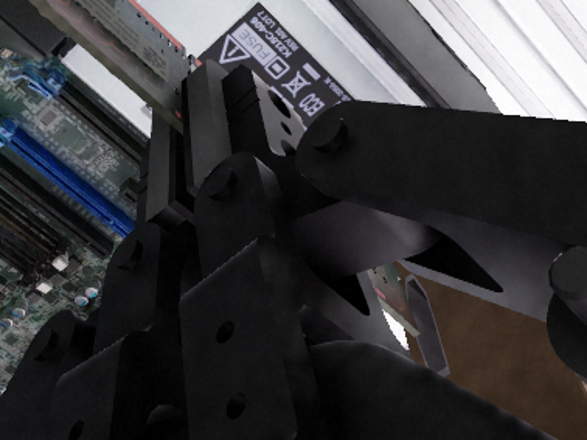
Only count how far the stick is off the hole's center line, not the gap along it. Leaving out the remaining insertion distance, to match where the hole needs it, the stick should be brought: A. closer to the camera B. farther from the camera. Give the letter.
B
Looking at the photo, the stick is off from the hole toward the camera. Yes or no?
Yes
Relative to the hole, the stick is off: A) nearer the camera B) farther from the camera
A
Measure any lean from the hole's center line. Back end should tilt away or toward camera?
away
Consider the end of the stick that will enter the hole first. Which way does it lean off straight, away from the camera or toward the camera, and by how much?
Away from the camera, 6°
